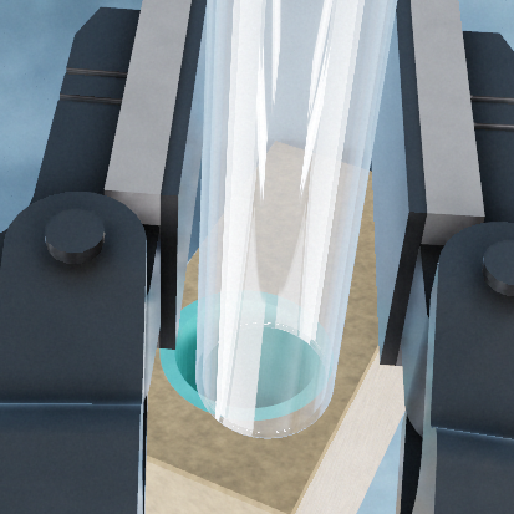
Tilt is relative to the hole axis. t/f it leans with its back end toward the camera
true
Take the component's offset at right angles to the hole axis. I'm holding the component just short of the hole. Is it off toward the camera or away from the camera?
It's off toward the camera.
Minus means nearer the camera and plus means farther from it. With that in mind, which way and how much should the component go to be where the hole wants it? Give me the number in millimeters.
+6 mm
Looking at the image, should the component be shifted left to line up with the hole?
Yes
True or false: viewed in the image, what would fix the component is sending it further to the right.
False
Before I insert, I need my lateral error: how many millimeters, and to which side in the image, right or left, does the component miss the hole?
3 mm, right
